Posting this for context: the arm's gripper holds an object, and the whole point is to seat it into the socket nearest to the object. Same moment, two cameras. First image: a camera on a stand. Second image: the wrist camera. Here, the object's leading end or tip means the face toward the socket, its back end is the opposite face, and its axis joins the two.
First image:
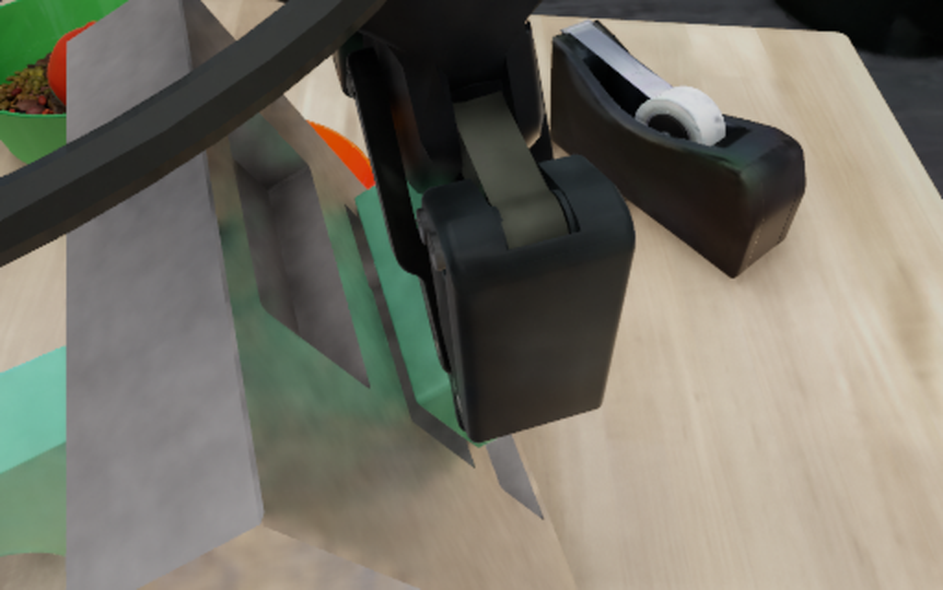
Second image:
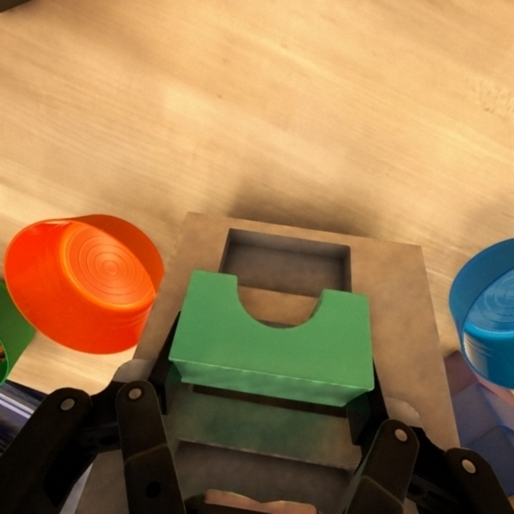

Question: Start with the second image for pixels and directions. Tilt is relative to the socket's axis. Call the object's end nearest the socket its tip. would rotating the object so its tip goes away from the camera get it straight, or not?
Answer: no
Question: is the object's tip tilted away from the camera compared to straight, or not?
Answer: yes
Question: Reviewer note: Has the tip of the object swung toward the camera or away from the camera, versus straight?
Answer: The tip has swung 2° away from the camera.
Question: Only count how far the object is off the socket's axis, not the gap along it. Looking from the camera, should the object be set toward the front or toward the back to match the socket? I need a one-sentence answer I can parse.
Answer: It should be set toward the front.
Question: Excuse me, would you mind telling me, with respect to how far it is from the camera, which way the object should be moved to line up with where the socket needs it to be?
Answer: Nearer the camera
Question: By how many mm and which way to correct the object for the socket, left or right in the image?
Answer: 5 mm right
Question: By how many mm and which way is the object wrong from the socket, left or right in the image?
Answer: 5 mm left
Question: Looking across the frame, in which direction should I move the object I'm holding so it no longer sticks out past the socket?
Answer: To the right.
